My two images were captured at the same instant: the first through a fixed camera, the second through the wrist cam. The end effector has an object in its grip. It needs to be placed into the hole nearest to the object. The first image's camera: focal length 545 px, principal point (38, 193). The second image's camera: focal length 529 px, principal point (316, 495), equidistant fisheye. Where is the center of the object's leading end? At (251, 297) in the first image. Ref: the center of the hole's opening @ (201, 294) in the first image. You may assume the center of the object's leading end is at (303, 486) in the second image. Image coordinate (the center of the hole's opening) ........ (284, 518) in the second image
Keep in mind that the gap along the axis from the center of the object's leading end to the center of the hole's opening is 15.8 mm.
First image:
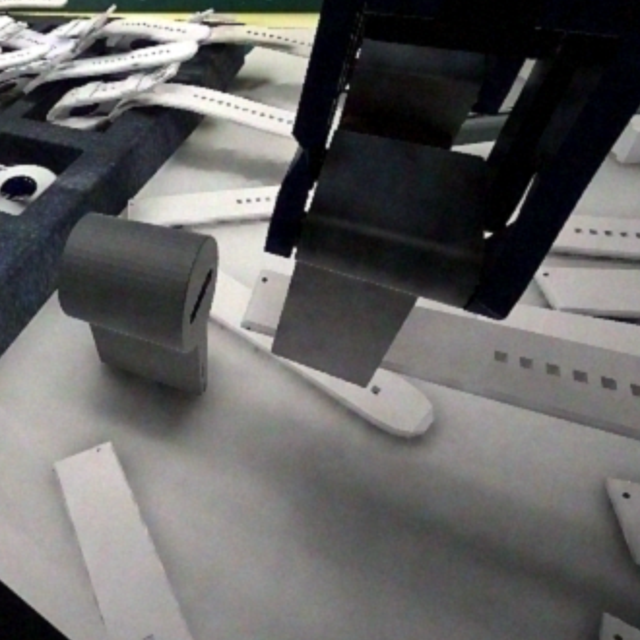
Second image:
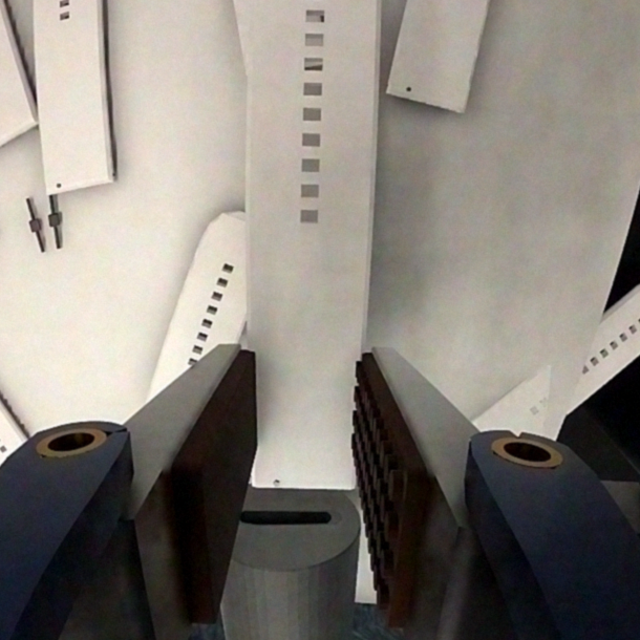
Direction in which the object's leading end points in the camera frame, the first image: [-0.84, -0.17, 0.52]
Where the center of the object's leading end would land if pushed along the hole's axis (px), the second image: (303, 543)

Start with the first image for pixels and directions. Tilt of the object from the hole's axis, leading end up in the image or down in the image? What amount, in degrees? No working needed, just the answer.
Up, 1 degree
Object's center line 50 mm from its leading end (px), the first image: (472, 353)
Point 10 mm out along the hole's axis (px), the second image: (283, 483)

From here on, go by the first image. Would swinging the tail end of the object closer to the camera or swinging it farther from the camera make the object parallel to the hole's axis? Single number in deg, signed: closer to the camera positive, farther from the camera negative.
-1

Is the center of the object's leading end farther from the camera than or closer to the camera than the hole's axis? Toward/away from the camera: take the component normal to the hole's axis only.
Closer

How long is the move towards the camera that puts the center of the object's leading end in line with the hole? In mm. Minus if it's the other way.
-10.5

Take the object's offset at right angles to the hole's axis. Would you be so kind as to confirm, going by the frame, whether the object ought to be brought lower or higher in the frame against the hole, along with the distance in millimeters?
Lower, 2.7 mm
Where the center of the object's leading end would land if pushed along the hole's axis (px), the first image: (195, 283)
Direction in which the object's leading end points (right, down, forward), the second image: [-0.03, 0.82, 0.57]
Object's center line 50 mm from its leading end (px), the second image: (308, 243)

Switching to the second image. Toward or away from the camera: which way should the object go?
Away from the camera

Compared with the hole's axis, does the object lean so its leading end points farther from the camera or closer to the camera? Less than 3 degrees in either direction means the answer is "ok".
ok
